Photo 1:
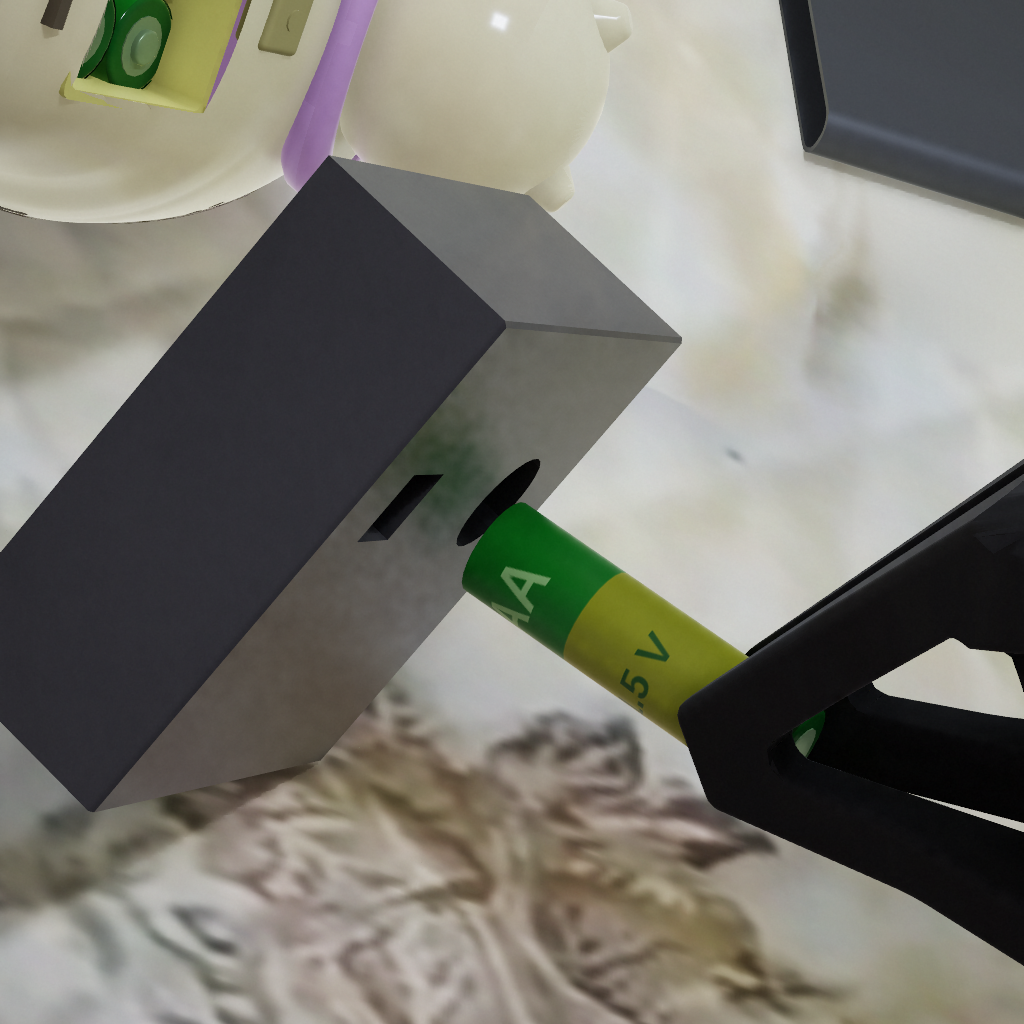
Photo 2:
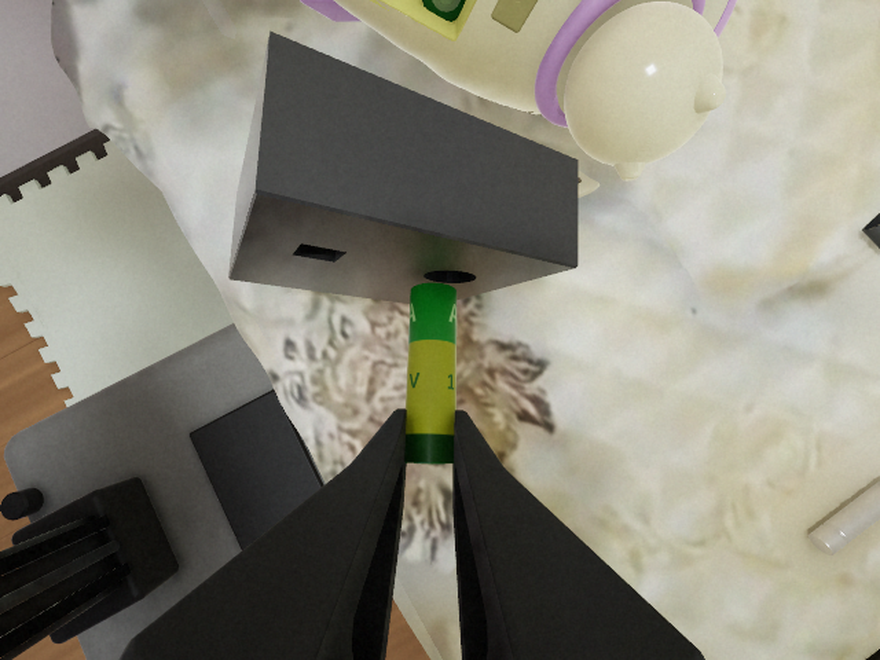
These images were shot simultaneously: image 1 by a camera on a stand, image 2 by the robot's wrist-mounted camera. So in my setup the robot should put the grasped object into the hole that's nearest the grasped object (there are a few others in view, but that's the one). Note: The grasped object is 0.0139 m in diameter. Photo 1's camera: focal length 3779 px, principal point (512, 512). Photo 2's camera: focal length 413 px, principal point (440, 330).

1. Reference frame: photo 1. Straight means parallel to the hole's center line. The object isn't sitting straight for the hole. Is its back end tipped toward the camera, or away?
Toward

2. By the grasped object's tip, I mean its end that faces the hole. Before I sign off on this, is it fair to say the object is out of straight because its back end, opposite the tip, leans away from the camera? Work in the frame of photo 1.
No

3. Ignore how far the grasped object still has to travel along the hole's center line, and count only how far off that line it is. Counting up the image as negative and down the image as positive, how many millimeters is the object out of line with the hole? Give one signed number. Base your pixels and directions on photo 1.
+4.7 mm

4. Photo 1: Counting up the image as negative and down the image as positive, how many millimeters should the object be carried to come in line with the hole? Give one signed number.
-4.7 mm

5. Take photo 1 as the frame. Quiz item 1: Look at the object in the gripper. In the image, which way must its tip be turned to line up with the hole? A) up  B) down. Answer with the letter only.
A

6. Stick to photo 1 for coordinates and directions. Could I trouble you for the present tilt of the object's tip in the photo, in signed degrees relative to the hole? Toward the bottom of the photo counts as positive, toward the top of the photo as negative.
+8°

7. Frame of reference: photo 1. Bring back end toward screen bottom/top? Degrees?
Toward screen bottom, 8°

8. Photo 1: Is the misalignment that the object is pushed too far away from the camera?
No

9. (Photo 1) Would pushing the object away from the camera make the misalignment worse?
No

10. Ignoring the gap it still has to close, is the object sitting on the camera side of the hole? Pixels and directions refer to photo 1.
Yes
